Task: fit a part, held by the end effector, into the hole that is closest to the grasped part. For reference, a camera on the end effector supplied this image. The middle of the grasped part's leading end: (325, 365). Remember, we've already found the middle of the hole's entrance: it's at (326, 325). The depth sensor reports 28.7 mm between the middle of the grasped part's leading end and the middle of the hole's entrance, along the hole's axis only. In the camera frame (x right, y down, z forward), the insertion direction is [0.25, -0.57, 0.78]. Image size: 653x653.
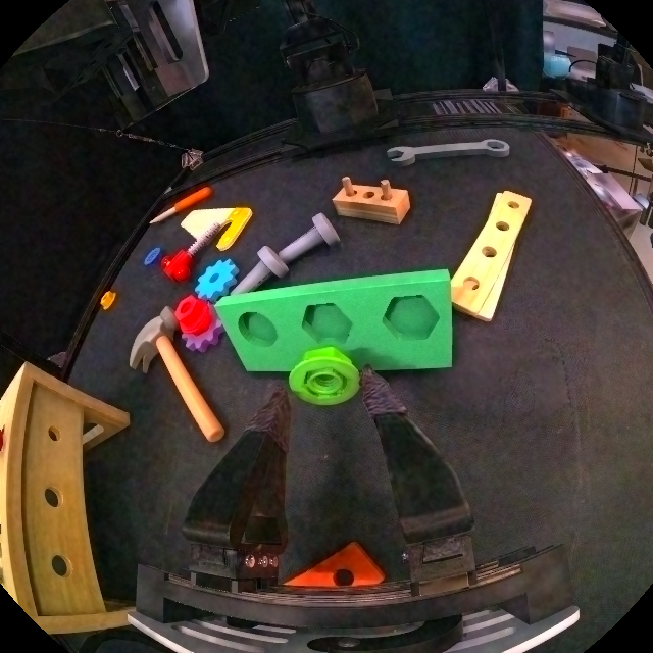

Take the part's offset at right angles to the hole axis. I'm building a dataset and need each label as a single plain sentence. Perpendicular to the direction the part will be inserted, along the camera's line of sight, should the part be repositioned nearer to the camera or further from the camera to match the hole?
It should be repositioned nearer to the camera.
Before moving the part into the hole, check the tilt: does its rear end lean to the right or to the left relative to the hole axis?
Right
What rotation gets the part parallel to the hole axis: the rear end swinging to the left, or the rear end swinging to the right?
Left
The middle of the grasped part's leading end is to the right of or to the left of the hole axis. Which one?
Right
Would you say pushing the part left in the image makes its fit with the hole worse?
No
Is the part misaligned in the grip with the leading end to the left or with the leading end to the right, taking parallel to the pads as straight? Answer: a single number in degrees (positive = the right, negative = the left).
0
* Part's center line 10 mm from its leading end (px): (325, 380)
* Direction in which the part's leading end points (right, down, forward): [0.01, -0.61, 0.80]
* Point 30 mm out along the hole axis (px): (311, 359)
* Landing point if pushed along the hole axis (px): (337, 332)
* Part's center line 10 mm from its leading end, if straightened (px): (319, 379)
